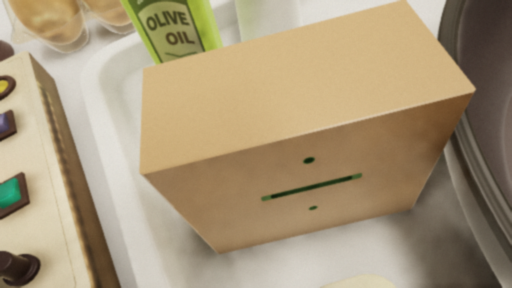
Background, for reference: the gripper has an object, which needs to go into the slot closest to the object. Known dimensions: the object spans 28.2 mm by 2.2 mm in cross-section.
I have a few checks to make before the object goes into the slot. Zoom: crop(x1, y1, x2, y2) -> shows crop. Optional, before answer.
crop(240, 128, 400, 288)
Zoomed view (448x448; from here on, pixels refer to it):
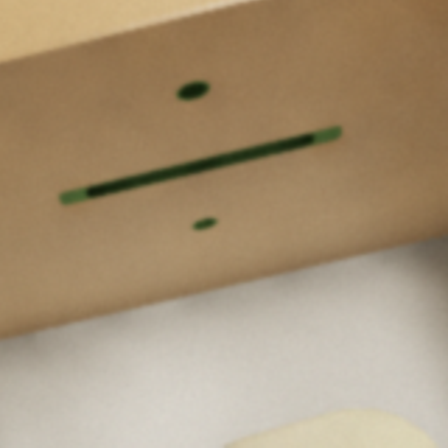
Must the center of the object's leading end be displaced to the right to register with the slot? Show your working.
Leading end at (289, 425), slot at (199, 166)
Gap along the axis ≈ 31.1 mm
Pushed straight in, it lands at (209, 171)
Its miss has a component of 8.0 px to the right
Scale that way ≈ 8.0 px/mm
Offset = 8.0 / 8.0 = 1.0 mm
Answer: no
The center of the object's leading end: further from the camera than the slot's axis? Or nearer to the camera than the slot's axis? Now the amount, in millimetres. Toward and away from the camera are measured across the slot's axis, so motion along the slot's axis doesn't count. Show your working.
Leading end at (289, 425), slot at (199, 166)
Gap along the axis ≈ 31.1 mm
Pushed straight in, it lands at (209, 171)
Its miss has a component of 8.3 px further from the camera
Scale that way ≈ 3.45 px/mm
Offset = 8.3 / 3.45 = 2.4 mm
Answer: further, 2.4 mm
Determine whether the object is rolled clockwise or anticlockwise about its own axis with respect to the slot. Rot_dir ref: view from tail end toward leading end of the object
anticlockwise
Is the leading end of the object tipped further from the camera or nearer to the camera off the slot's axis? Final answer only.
further
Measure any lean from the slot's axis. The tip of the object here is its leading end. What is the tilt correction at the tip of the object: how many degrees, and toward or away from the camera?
7° toward the camera
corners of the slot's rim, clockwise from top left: (85, 188), (314, 132), (313, 144), (88, 198)
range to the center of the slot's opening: 11.8 cm
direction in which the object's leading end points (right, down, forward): [-0.15, -0.73, 0.67]
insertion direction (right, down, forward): [-0.17, -0.80, 0.58]
